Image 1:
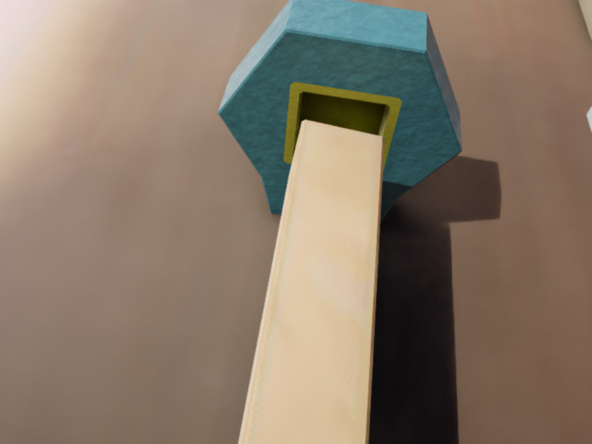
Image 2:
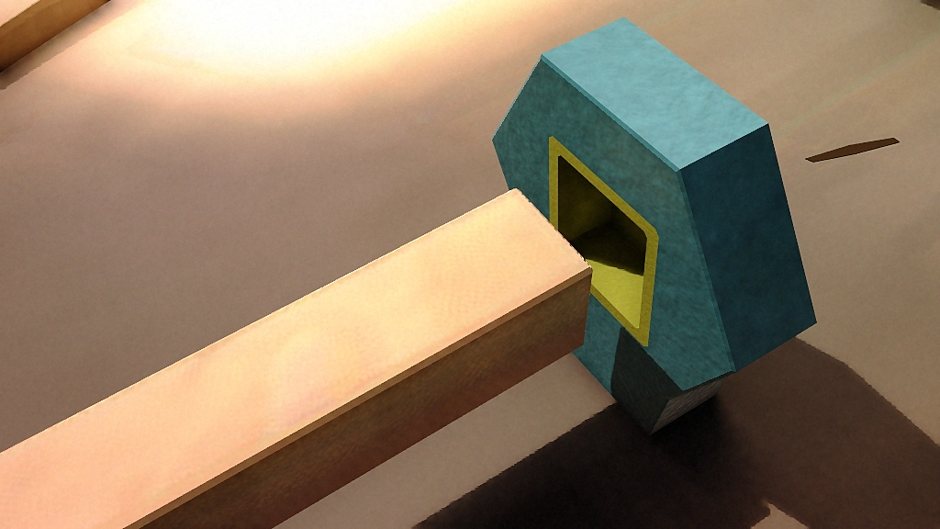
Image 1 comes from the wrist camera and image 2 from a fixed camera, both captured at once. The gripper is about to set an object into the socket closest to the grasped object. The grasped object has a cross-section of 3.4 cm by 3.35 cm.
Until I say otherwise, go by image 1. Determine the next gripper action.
Twist the object 5° counterclockwise, as seen from its tail end. Then guide it straight in.
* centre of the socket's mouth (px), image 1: (338, 132)
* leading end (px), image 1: (334, 156)
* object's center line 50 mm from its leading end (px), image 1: (322, 252)
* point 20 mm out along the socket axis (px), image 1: (334, 165)
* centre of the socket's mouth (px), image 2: (598, 242)
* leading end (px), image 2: (551, 266)
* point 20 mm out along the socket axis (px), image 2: (537, 275)
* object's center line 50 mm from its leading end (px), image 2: (389, 355)
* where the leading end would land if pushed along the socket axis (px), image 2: (598, 241)
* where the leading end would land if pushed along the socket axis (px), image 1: (338, 132)
